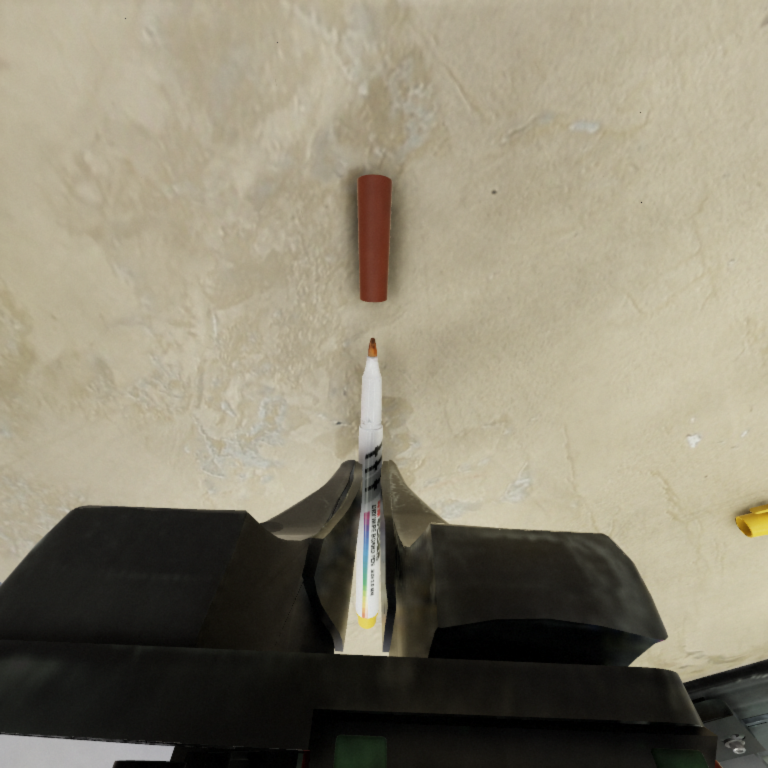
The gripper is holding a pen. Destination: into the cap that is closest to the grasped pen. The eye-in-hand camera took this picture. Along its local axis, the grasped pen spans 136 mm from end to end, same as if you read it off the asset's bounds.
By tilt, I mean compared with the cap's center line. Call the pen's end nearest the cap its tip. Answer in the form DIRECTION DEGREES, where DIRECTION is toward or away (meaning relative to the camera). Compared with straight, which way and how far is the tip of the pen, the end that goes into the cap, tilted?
away 13.9

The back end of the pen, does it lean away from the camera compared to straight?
No

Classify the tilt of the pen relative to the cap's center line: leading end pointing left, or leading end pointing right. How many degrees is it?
right, 0.5 deg

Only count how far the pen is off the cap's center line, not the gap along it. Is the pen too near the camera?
Yes

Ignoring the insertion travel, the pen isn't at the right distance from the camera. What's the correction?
Move it farther from the camera.
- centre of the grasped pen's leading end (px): [372, 337]
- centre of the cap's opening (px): [373, 299]
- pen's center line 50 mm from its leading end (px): [370, 456]
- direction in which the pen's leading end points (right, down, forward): [0.03, -0.97, -0.23]
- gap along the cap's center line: 12.9 mm
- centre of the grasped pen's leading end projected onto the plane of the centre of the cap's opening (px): [373, 304]
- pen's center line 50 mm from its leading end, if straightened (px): [371, 441]
